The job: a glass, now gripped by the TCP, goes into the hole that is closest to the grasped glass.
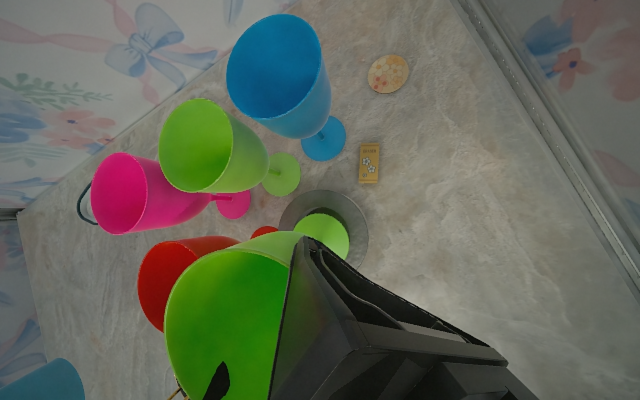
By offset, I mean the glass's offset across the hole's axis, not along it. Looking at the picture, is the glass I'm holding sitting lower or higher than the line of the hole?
lower

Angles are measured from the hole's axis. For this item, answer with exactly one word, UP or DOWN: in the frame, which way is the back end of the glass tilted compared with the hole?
DOWN

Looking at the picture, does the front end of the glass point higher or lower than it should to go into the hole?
higher

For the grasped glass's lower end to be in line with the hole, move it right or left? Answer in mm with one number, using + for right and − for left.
-4.2

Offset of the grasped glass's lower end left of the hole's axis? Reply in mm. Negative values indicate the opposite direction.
-4.2

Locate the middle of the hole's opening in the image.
[320, 236]

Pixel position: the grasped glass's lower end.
[319, 242]

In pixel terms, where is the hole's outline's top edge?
[320, 206]

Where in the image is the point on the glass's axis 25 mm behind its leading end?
[315, 248]

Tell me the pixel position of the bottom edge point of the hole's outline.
[320, 266]

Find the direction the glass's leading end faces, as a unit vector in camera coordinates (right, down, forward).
[0.19, -0.05, 0.98]

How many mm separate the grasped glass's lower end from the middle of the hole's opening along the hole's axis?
Hard to tell at this size: probably 11 to 39 mm. A closer look would help.

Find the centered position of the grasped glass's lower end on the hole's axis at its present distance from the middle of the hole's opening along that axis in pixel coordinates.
[316, 238]

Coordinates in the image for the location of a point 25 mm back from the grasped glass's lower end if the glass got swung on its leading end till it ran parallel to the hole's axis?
[313, 246]
